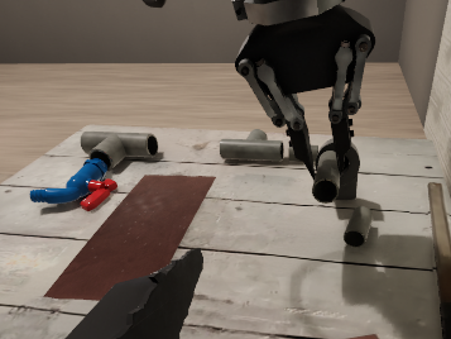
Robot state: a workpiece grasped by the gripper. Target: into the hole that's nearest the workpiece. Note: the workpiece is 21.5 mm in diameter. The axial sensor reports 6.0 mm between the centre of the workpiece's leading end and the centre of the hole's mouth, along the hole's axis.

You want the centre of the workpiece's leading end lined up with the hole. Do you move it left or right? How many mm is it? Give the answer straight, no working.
right, 7.3 mm

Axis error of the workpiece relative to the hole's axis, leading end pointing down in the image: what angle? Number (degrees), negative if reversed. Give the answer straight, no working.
-7

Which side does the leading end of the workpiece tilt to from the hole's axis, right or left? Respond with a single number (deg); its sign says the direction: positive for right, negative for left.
0

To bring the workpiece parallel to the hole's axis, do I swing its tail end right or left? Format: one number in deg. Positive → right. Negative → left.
0

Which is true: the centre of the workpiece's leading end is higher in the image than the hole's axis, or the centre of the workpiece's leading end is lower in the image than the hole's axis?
higher

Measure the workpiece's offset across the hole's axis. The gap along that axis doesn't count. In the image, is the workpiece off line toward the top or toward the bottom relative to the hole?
Toward the top
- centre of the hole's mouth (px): (337, 164)
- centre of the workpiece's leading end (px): (329, 161)
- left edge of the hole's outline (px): (325, 164)
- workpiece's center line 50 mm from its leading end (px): (327, 179)
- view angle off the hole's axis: 11°
